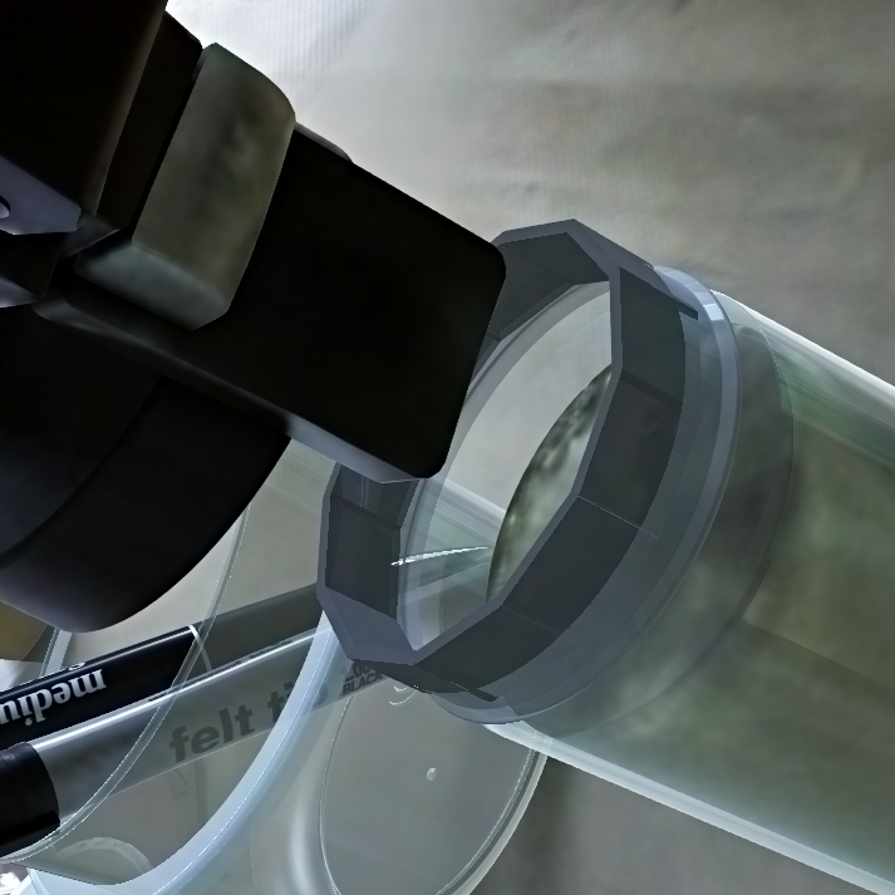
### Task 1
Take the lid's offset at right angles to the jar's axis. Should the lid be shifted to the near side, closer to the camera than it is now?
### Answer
Yes

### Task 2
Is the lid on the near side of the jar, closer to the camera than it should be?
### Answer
No

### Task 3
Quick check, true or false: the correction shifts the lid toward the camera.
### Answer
True

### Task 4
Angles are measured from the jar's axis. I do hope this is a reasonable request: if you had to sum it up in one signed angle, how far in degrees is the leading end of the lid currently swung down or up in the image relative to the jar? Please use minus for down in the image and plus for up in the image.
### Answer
-2°

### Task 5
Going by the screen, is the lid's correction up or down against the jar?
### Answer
The correction is up on the screen.
